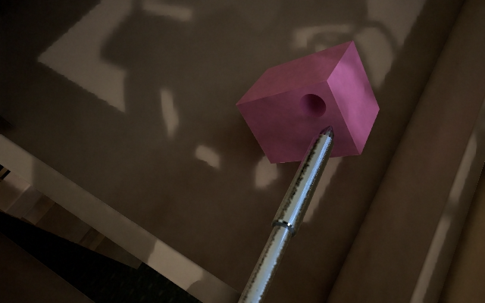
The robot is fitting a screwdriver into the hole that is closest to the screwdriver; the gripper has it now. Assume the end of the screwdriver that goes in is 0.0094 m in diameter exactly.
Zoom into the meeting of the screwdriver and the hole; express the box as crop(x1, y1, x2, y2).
crop(270, 50, 400, 180)
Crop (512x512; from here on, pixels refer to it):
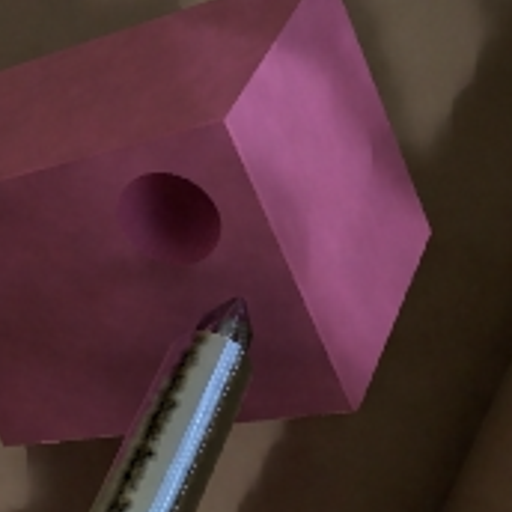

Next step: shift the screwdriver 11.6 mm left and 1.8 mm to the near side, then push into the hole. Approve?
Not yet. Swing the screwdriver's rear end 3° left, pivoting on its leading end. Then make that move, and slide it straight in.
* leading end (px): [240, 298]
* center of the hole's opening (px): [168, 219]
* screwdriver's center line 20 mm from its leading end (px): [186, 416]
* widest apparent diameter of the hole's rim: 110 px
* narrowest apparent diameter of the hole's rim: 86 px
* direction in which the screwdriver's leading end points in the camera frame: [0.44, -0.66, 0.60]
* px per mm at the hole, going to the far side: 6.9
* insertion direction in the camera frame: [0.47, -0.63, 0.62]
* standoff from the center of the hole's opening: 3.9 mm
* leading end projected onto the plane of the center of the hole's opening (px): [250, 279]
